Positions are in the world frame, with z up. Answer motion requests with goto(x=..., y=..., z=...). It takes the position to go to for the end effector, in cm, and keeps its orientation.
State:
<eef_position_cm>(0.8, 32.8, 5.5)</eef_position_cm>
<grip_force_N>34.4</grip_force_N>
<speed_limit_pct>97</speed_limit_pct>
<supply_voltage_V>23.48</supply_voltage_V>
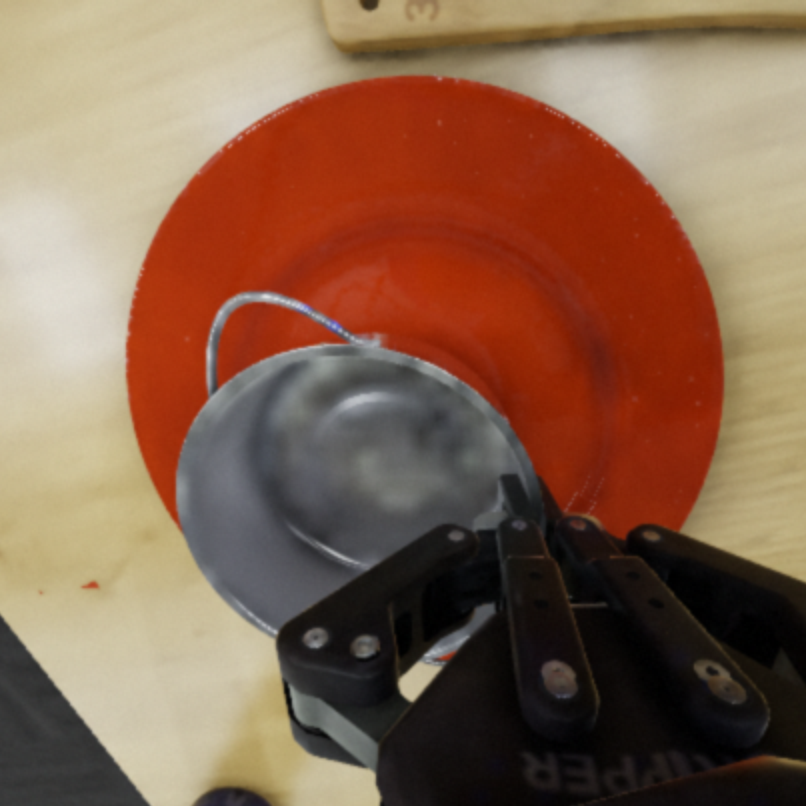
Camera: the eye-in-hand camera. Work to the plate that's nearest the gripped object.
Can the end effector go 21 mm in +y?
goto(x=0.8, y=34.9, z=5.5)
